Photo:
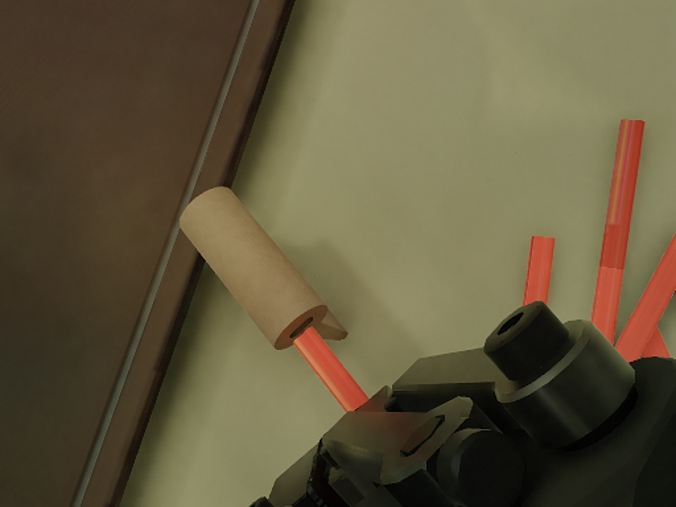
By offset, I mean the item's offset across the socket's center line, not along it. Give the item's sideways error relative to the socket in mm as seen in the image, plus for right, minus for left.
-1 mm
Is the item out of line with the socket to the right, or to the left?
left
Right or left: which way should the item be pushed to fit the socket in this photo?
It should be pushed to the right.
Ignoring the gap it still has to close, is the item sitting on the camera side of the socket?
Yes
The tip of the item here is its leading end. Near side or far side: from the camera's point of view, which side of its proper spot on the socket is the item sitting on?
Near side
